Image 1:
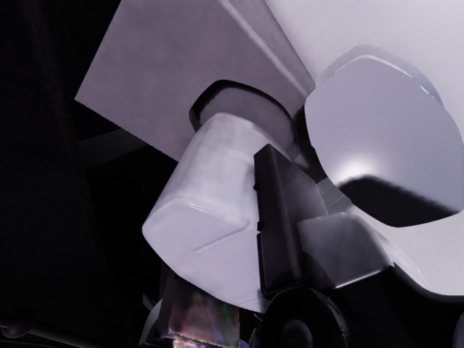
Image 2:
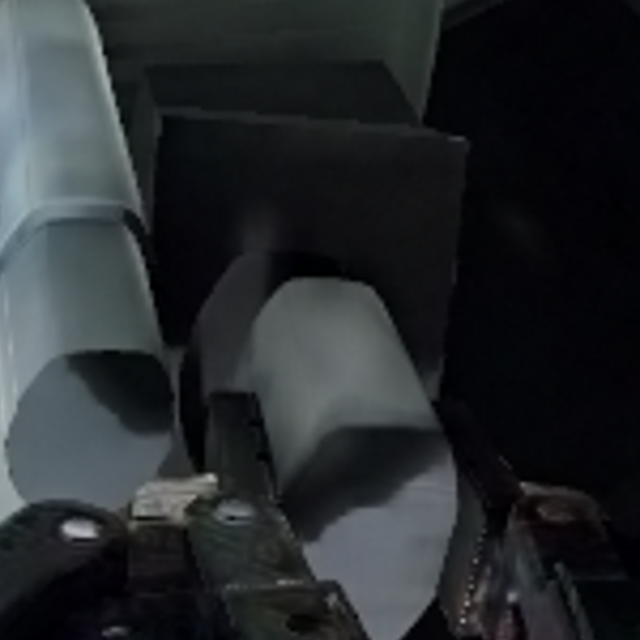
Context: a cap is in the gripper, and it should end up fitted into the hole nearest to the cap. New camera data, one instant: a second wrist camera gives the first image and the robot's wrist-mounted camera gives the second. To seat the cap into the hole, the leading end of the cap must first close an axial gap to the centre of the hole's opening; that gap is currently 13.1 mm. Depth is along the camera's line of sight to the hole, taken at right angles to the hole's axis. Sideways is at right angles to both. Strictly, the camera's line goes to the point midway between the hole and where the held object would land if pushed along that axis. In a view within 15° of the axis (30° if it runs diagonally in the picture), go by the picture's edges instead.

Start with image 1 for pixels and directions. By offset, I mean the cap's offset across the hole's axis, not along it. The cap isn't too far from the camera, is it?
Yes, it is.
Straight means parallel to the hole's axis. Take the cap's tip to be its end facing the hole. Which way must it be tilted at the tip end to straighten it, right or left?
left
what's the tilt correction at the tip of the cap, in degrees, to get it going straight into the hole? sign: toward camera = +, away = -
+9°
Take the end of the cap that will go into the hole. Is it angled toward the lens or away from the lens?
Away from the lens
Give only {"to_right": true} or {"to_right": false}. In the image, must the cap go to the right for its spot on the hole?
{"to_right": true}
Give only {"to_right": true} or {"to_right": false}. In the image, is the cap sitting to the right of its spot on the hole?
{"to_right": false}
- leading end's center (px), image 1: (247, 163)
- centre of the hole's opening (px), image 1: (248, 135)
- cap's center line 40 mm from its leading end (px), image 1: (235, 249)
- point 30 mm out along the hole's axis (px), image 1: (256, 186)
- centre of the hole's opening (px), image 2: (275, 385)
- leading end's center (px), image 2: (308, 397)
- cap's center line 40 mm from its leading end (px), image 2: (348, 536)
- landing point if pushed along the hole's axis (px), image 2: (298, 375)
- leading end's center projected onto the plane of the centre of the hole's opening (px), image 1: (245, 144)
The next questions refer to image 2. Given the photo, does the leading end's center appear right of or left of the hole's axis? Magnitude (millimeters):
right, 5 mm
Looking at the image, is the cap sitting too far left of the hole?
No
